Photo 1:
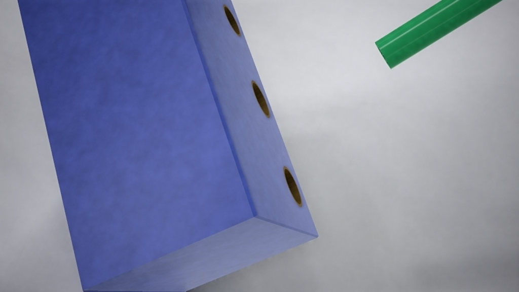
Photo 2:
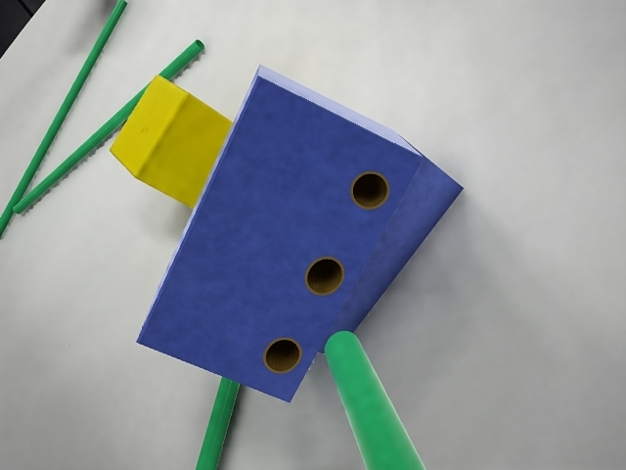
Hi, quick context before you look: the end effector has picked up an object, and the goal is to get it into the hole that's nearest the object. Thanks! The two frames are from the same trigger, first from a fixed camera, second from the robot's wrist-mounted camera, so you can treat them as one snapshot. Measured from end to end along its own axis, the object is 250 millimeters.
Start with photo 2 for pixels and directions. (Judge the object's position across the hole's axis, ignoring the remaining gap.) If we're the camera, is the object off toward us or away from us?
away from us
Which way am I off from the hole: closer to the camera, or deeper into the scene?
Deeper into the scene.
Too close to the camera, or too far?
Too far.
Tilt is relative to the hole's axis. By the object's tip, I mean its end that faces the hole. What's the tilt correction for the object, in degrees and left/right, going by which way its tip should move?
3.7° right
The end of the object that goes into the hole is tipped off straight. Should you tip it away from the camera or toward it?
toward
